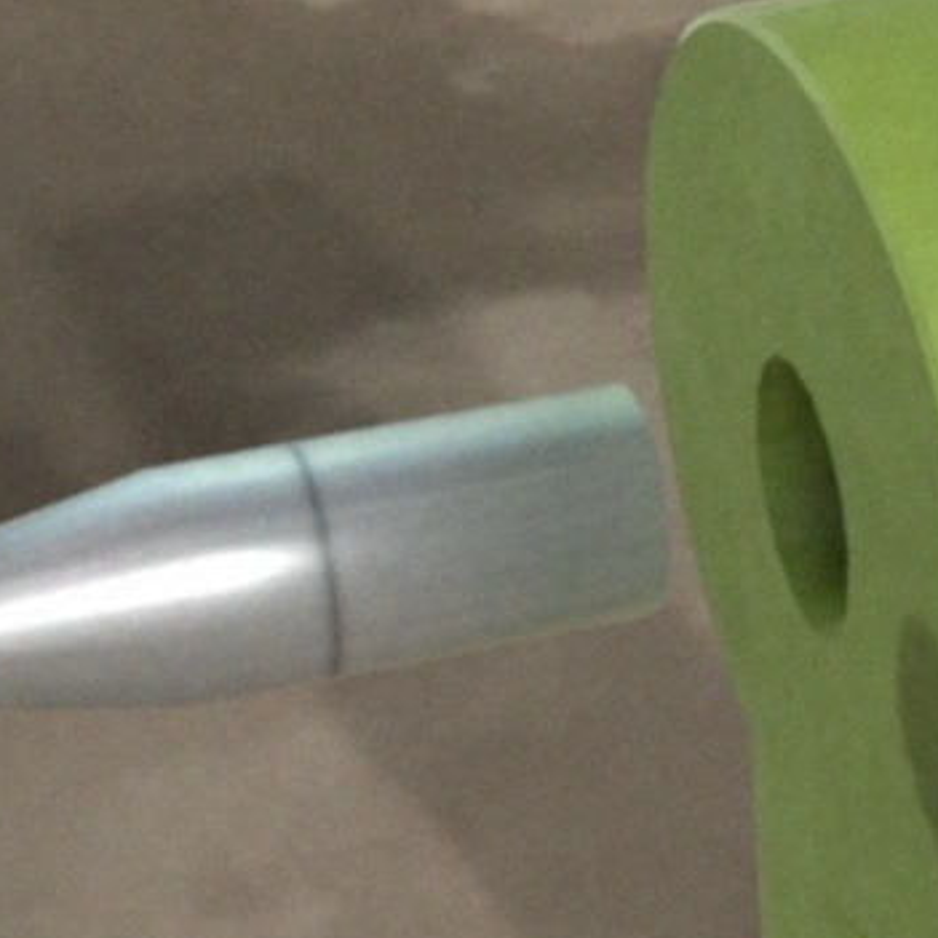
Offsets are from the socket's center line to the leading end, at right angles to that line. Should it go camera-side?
No.
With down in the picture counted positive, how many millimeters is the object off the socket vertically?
-2 mm
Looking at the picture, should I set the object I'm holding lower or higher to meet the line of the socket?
lower
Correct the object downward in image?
Yes
